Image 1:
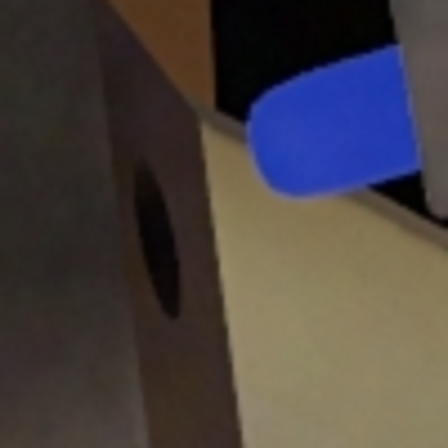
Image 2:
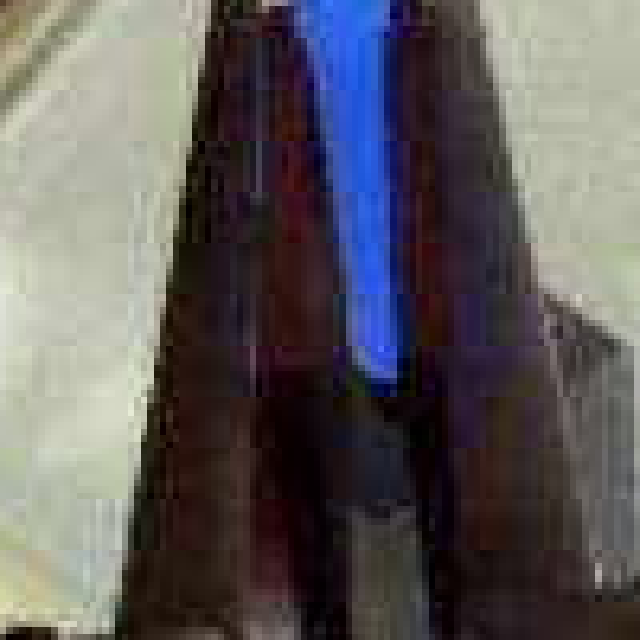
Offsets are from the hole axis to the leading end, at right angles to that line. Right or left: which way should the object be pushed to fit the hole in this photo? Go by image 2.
It should be pushed to the right.

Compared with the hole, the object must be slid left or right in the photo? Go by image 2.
Right

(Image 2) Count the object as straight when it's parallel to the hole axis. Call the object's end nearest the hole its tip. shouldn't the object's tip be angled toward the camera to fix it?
yes

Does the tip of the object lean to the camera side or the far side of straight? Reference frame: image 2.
It leans to the far side, by 3.7°.

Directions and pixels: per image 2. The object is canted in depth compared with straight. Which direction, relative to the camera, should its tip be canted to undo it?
Toward the camera

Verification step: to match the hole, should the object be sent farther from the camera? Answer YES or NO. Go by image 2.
YES

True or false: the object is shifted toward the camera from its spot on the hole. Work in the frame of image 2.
True
